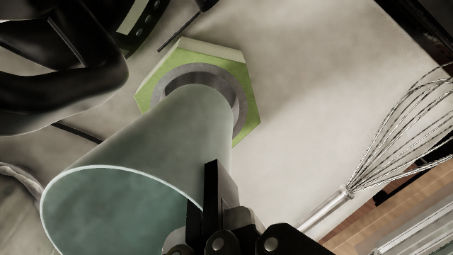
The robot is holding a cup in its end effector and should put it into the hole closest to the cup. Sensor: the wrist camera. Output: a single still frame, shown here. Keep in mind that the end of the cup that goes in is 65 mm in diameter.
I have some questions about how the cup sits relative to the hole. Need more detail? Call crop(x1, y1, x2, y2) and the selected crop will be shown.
crop(60, 5, 310, 255)
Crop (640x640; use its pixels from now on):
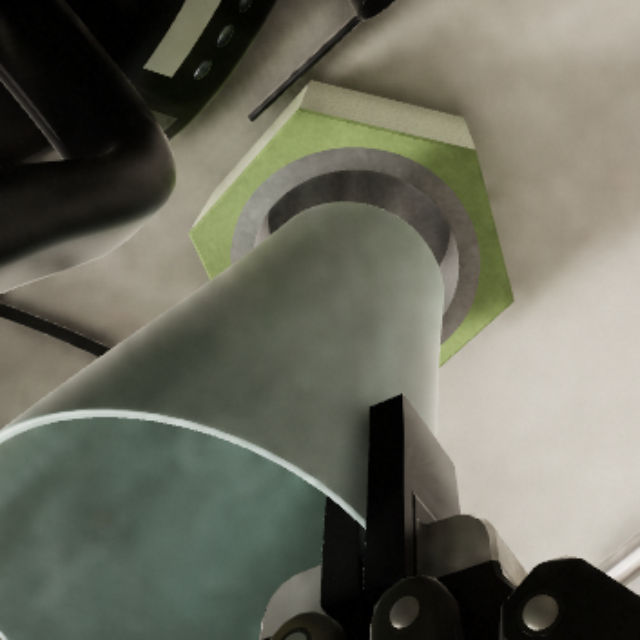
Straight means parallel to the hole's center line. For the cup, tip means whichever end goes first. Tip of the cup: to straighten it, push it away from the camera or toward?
Away
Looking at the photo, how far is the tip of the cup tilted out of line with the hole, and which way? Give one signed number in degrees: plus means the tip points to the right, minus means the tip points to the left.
12°
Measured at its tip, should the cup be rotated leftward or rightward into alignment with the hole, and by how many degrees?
Leftward, 12°
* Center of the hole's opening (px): [356, 269]
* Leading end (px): [356, 281]
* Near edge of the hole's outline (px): [364, 169]
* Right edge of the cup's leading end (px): [442, 297]
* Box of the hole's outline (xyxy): [253, 169, 458, 356]
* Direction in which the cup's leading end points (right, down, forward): [0.16, -0.49, 0.85]
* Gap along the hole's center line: 9 mm
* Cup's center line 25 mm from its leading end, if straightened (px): [353, 318]
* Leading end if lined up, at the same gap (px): [356, 281]
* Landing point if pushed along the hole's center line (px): [357, 270]
